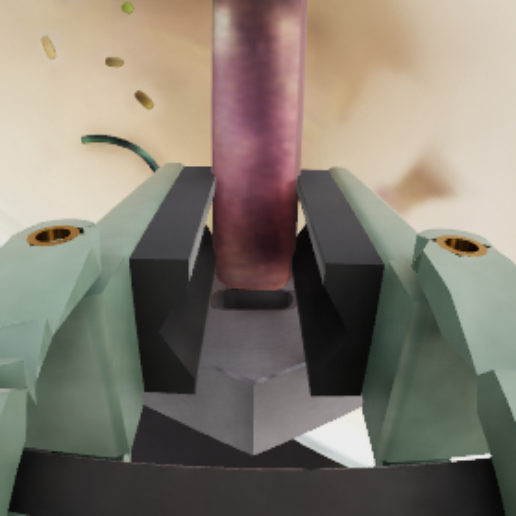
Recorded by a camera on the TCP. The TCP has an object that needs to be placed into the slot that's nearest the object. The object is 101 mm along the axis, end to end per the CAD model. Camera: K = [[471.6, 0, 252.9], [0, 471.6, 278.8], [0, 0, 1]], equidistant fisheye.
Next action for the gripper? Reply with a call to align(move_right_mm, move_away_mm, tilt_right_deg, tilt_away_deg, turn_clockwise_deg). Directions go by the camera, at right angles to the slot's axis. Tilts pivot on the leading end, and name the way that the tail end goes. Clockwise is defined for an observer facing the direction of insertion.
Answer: align(-0.3, 4.9, 0, 0, 0)
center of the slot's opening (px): (254, 299)
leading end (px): (255, 286)
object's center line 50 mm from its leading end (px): (259, 62)
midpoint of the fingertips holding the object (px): (255, 215)
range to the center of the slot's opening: 11.7 cm
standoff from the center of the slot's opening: 6.3 mm
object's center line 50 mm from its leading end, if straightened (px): (257, 62)
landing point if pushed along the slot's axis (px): (255, 309)
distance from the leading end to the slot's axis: 4.9 mm
